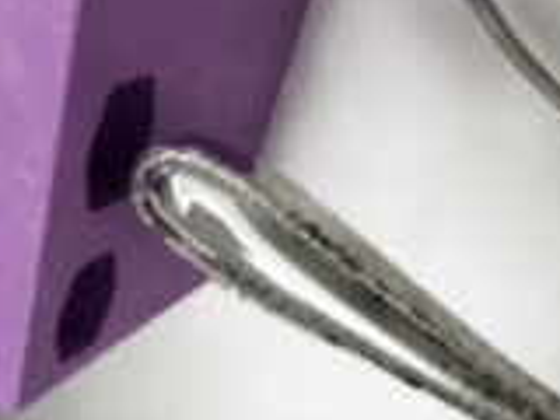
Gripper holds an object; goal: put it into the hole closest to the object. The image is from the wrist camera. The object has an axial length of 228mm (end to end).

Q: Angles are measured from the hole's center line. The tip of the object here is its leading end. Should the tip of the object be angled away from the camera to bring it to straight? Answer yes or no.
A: yes

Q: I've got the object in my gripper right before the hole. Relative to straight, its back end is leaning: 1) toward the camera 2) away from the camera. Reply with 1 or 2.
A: 2

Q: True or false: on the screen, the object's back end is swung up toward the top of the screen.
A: False

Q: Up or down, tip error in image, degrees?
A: Up 2°
